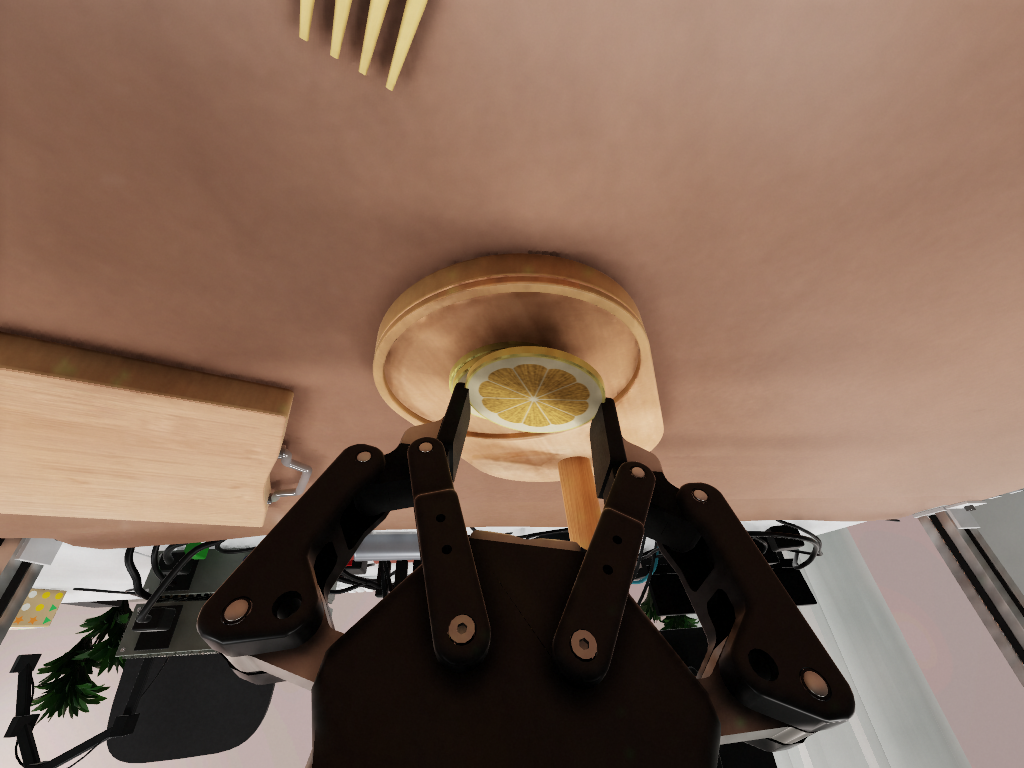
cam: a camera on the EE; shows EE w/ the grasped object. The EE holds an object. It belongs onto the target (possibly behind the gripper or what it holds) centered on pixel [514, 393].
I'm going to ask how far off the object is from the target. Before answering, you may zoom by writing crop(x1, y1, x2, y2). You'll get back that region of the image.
crop(360, 160, 710, 510)
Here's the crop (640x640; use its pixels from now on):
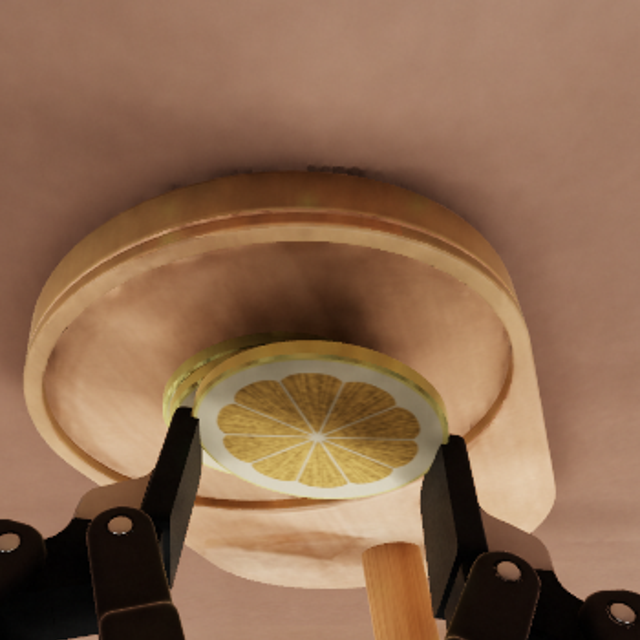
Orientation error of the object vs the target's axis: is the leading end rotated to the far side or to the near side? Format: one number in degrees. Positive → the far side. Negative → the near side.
3.0
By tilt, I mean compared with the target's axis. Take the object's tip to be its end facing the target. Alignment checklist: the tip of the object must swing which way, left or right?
left
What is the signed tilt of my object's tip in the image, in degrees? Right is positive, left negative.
9.6°
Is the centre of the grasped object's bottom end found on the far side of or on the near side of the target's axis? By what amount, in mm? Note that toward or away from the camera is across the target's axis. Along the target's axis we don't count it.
Near side, 16 mm
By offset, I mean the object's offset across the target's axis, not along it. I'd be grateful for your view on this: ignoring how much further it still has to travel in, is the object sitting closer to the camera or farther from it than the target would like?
closer
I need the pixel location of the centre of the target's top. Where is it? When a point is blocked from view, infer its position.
(282, 426)
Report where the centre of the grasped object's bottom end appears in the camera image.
(318, 422)
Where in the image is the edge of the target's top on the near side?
(273, 357)
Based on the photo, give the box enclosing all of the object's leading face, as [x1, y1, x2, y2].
[194, 339, 448, 485]
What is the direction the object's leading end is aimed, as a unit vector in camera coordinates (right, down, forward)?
[0.10, -0.81, 0.58]
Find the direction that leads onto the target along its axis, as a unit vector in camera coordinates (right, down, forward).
[-0.07, -0.83, 0.55]
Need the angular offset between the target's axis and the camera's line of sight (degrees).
58.2 degrees
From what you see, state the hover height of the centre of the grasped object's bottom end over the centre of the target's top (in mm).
10 mm
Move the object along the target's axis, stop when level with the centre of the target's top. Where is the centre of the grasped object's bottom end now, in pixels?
(314, 386)
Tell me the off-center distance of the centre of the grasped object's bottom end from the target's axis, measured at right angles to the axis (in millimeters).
18 mm
